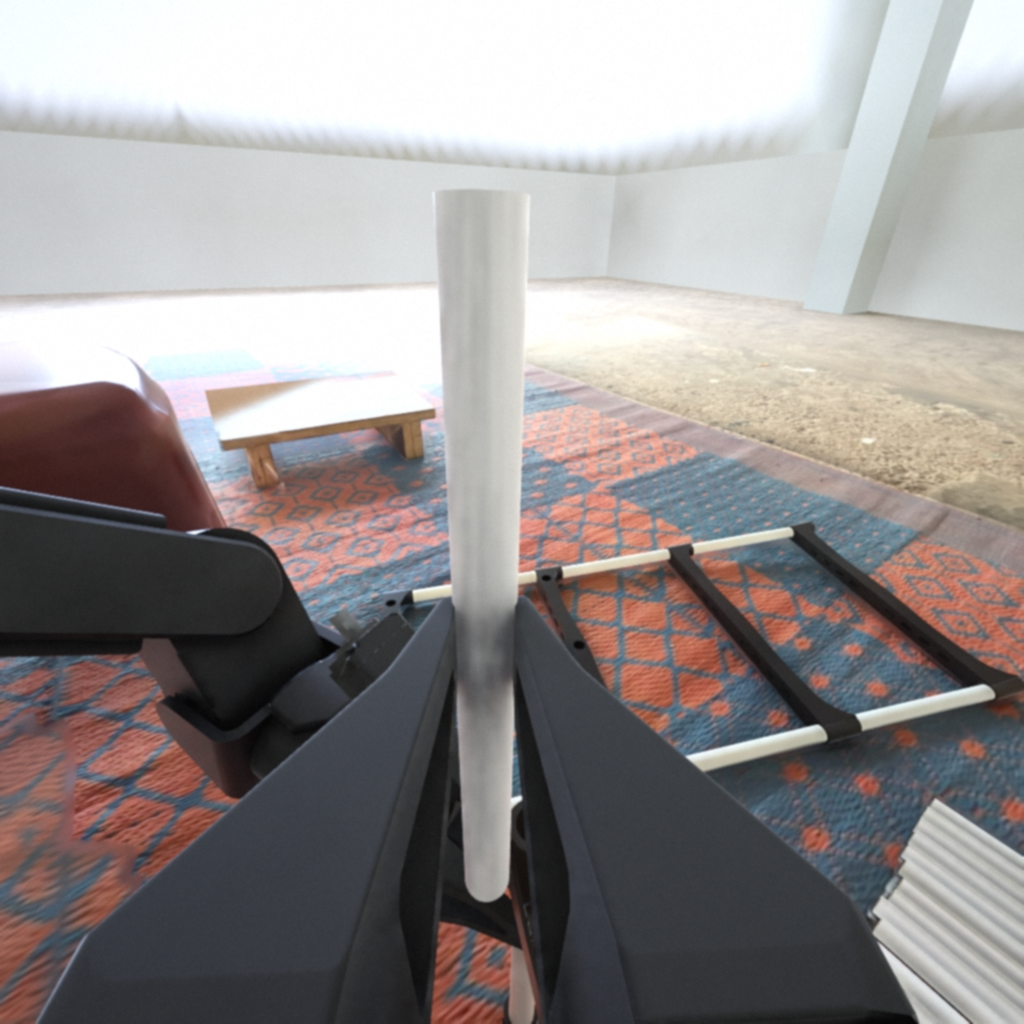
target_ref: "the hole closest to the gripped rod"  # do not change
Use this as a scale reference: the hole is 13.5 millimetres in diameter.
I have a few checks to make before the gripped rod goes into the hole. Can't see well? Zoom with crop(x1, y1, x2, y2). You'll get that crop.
crop(360, 694, 690, 1024)
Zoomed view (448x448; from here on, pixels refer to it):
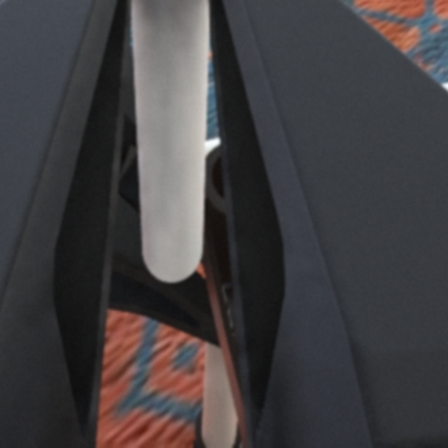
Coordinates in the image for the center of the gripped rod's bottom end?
(172, 247)
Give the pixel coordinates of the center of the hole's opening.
(237, 176)
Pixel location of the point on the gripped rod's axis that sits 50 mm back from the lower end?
(171, 106)
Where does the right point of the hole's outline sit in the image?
(263, 177)
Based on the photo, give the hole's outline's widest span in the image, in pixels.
55 px
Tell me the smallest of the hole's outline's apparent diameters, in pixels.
50 px
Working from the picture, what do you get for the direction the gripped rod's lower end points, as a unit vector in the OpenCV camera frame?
[-0.02, 0.88, 0.47]
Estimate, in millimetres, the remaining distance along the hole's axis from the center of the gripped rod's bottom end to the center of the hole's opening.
12 mm
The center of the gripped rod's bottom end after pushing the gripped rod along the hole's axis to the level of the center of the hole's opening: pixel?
(173, 273)
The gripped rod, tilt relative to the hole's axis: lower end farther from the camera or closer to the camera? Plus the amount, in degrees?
closer, 2°
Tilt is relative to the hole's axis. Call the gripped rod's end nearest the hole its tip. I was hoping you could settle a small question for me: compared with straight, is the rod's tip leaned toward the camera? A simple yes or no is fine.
Yes
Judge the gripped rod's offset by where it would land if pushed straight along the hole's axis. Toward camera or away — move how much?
22 mm away from the camera.
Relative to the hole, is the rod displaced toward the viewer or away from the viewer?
Toward the viewer
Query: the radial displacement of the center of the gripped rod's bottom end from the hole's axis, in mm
27 mm
